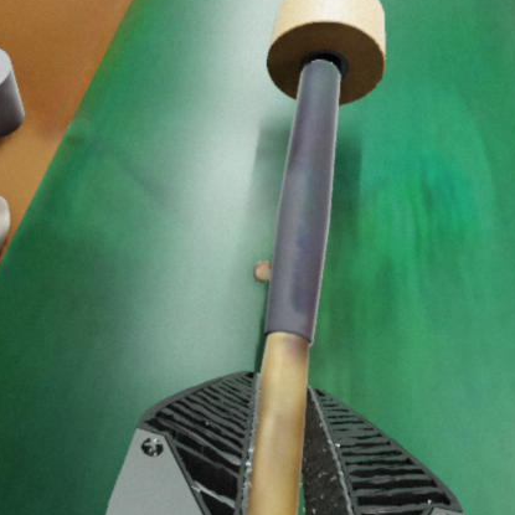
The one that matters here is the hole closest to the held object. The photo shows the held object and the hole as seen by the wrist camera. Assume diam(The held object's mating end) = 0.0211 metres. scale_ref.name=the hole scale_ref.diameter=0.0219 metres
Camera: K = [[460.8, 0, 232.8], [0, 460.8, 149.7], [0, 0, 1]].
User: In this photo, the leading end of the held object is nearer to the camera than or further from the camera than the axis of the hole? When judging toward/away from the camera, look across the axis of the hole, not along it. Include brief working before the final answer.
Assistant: Leading end at (320, 72), hole at (324, 68)
Gap along the axis ≈ 7.6 mm
Pushed straight in, it lands at (321, 63)
Its miss has a component of 4.9 px nearer to the camera
Scale that way ≈ 1.34 px/mm
Offset = 4.9 / 1.34 = 3.7 mm
Answer: Nearer

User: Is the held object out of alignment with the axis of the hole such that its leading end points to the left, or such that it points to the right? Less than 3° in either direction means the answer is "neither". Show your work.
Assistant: Leading end at (320, 72)
50 mm back along its center line: (312, 137)
If it were straight, that would be at (313, 145)
The difference has a component of 1.3 px to the left
At about 2.13 px/mm, that's 1.3 / 2.13 = 0.6 mm
Its back end leans asin(0.6 / 50) = 1° that way, so its leading end points to the right
Answer: neither

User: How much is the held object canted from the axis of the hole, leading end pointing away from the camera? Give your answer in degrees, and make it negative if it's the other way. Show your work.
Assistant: Leading end at (320, 72)
50 mm back along its center line: (312, 137)
If it were straight, that would be at (313, 145)
The difference has a component of 7.5 px nearer to the camera
At about 1.28 px/mm, that's 7.5 / 1.28 = 5.9 mm
Its back end leans asin(5.9 / 50) = 7° that way, so its leading end points further from the camera
Answer: +7

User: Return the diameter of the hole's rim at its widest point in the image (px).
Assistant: 40

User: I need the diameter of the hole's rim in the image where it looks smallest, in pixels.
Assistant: 29

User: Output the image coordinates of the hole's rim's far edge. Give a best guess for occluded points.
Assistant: (322, 82)

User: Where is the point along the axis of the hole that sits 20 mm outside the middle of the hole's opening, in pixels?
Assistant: (321, 94)

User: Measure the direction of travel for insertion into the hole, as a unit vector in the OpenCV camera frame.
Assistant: [0.18, -0.80, 0.57]

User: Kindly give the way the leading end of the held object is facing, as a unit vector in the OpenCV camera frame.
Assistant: [0.20, -0.72, 0.66]
